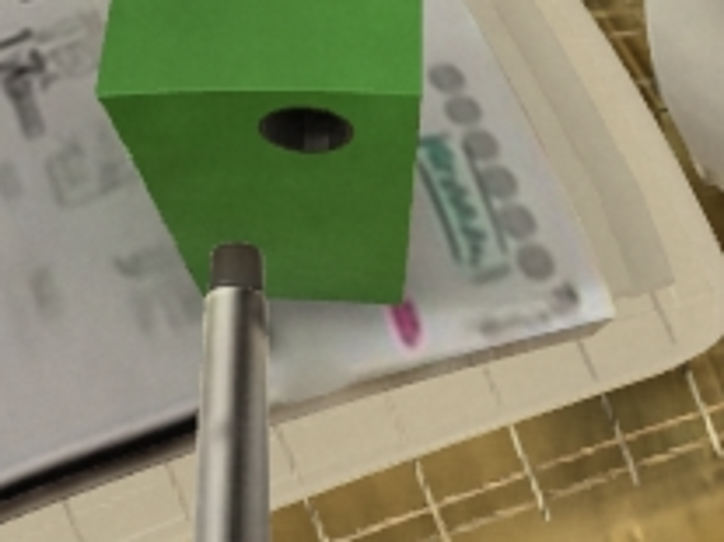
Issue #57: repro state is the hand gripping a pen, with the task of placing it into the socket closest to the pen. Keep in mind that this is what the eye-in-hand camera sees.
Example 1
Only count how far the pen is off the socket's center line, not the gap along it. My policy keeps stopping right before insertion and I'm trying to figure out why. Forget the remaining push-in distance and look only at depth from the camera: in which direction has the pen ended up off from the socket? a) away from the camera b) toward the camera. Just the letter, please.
b

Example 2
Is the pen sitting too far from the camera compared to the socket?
No

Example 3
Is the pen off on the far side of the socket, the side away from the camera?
No

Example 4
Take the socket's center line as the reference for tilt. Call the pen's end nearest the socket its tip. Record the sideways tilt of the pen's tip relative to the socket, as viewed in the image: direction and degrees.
Left, 3°

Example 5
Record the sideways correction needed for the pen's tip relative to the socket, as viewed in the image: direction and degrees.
Right, 3°

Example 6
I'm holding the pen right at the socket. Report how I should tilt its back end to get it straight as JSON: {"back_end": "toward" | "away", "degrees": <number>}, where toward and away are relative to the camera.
{"back_end": "toward", "degrees": 3}

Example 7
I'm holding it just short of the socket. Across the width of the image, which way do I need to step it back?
To the right.

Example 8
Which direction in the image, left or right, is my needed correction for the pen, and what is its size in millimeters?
Right, 8.8 mm
